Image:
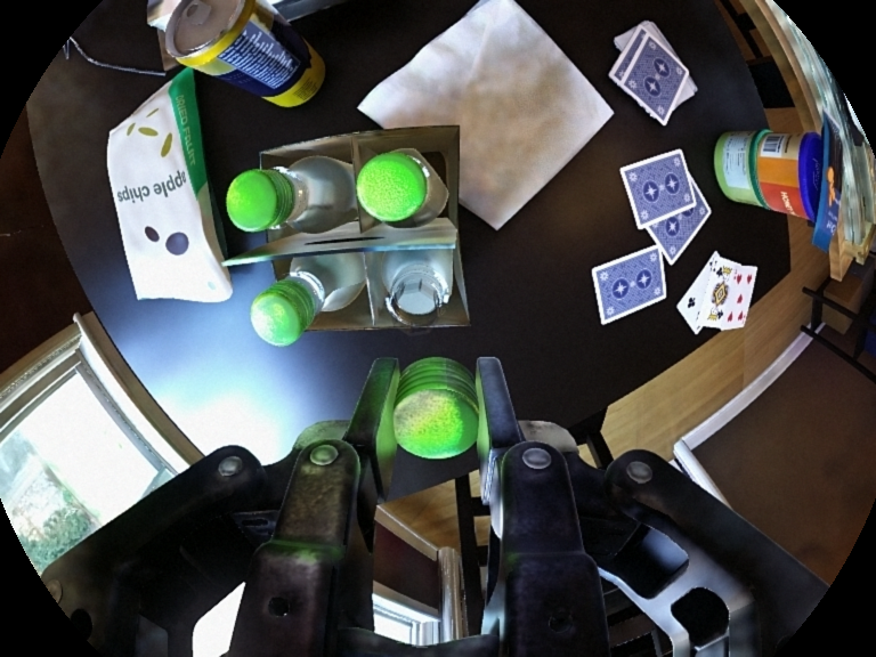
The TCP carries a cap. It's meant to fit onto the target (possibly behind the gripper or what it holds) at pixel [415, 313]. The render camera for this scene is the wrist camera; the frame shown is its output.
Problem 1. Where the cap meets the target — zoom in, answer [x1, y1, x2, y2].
[310, 290, 530, 510]
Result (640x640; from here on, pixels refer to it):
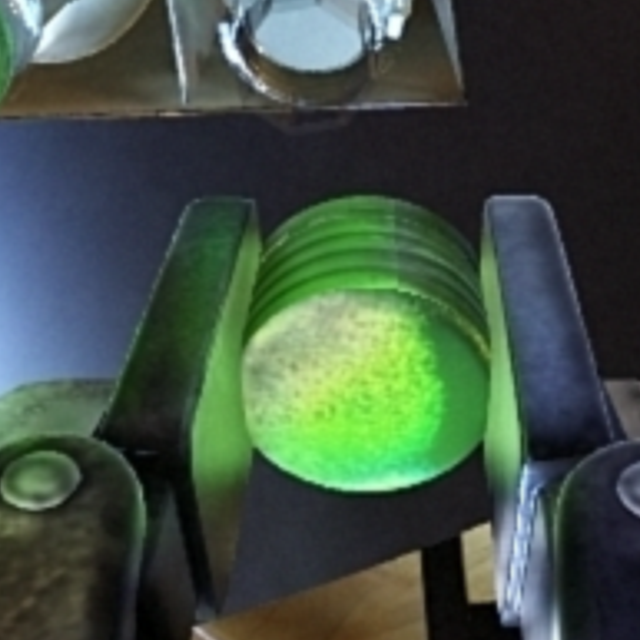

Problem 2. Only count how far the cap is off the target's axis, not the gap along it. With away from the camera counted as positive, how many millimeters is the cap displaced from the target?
12.7 mm

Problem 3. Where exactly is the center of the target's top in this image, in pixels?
[304, 67]

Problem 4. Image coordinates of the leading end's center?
[366, 299]

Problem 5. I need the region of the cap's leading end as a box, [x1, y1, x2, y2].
[247, 193, 484, 391]

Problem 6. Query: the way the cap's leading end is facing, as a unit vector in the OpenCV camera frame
[0.00, -0.38, 0.93]

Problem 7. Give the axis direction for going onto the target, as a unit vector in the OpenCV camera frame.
[-0.02, -0.41, 0.91]

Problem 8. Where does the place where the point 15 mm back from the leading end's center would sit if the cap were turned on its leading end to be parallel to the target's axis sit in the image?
[368, 389]

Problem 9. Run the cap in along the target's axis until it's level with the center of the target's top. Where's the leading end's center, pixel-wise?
[362, 154]
